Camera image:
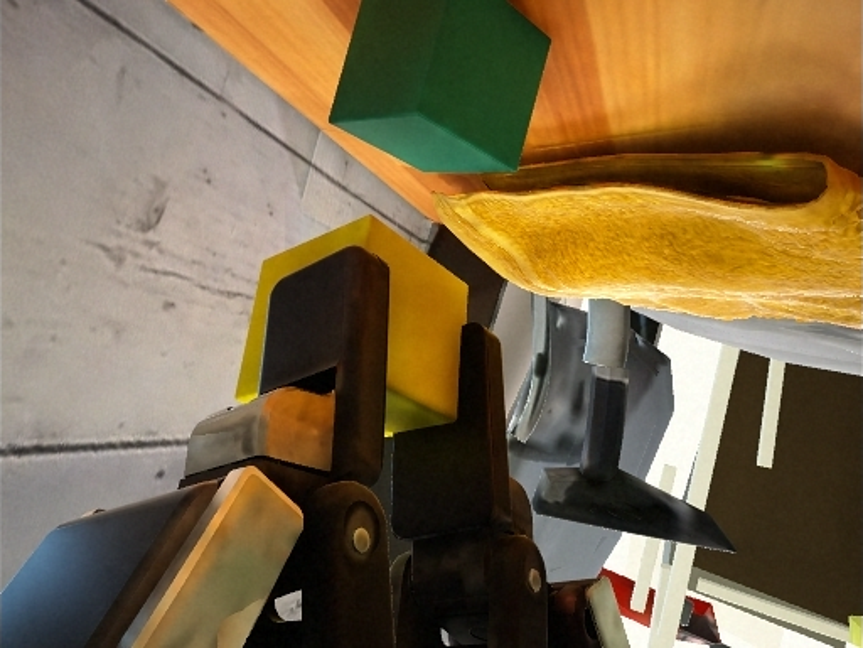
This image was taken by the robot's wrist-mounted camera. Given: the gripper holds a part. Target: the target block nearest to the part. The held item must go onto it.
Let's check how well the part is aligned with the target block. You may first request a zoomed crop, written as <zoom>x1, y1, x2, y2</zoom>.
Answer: <zoom>160, 0, 600, 440</zoom>
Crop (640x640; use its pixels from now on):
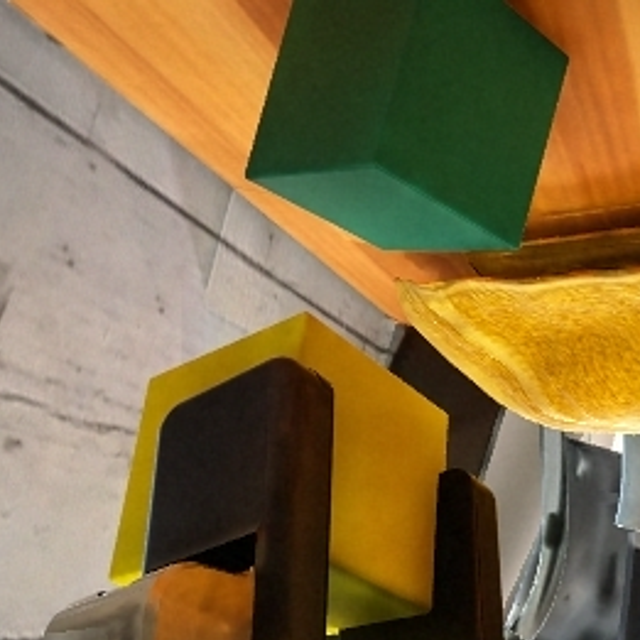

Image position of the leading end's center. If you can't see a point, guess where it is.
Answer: (300, 395)

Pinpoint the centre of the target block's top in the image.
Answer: (380, 215)

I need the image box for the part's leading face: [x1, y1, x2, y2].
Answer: [146, 307, 450, 462]

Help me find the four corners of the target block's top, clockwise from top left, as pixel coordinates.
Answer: (239, 178), (376, 165), (522, 252), (383, 252)

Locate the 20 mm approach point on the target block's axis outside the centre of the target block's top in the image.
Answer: (343, 350)

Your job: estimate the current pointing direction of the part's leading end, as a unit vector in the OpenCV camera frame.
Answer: [0.07, -0.89, 0.45]

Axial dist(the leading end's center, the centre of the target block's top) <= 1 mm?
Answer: No

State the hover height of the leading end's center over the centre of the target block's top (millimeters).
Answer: 28.3

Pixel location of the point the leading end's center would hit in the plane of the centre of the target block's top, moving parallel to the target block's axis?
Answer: (354, 196)

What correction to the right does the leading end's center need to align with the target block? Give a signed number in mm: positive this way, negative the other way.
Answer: 4.2

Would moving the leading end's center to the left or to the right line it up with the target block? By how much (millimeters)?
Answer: 4.2 mm right

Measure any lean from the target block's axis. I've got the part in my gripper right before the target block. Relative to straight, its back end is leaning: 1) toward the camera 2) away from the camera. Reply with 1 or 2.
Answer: 1

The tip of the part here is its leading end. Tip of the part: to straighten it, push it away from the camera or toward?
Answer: Toward

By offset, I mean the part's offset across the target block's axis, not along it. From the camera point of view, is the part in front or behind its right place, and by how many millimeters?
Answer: In front, 5.4 mm

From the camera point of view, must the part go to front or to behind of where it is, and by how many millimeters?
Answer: To behind, 5.4 mm

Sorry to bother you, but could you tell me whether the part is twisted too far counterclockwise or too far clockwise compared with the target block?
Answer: Clockwise

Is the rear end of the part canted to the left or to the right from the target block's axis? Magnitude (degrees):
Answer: 7.2 degrees right

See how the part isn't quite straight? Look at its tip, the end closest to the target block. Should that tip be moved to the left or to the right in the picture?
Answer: Right
